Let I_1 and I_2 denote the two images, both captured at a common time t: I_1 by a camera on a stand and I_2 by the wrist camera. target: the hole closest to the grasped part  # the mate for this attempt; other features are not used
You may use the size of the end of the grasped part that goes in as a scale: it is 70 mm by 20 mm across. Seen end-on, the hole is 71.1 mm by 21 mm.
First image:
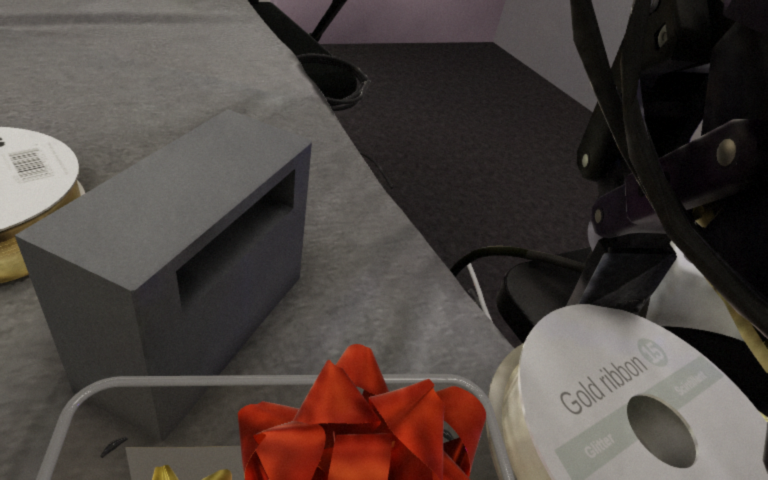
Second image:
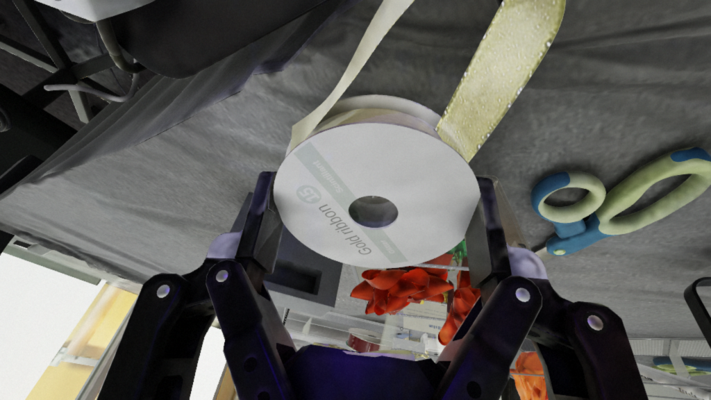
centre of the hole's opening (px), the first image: (244, 234)
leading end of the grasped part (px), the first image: (503, 380)
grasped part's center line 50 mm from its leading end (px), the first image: (666, 457)
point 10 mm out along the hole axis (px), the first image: (268, 244)
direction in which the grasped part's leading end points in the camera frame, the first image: [-0.90, -0.43, 0.00]
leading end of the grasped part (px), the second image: (347, 248)
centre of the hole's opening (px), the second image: (279, 271)
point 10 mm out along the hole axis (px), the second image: (281, 267)
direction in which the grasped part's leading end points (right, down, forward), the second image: [-0.29, 0.67, 0.69]
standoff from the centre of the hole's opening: 100.0 mm
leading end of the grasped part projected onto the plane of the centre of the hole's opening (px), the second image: (303, 293)
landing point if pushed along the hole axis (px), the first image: (200, 247)

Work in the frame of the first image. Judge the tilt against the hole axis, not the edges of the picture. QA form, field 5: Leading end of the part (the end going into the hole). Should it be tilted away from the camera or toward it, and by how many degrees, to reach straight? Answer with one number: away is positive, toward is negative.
12°

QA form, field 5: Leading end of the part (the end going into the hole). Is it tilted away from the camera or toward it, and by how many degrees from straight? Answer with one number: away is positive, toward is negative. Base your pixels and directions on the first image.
-12°

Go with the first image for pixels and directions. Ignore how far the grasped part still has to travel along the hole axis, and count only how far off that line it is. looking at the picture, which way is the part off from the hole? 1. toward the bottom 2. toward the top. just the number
1

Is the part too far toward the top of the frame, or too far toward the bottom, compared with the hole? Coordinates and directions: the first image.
Too far toward the bottom

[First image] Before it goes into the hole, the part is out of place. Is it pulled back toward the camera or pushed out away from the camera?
Pulled back

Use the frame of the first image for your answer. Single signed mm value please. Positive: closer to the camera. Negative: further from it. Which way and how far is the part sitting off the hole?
25.1

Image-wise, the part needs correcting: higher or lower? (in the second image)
Higher

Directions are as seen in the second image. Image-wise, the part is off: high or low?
Low

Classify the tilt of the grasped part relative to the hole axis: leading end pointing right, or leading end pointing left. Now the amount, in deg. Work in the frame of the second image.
right, 5°

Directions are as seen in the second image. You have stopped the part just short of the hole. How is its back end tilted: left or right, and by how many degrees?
Left, 5°
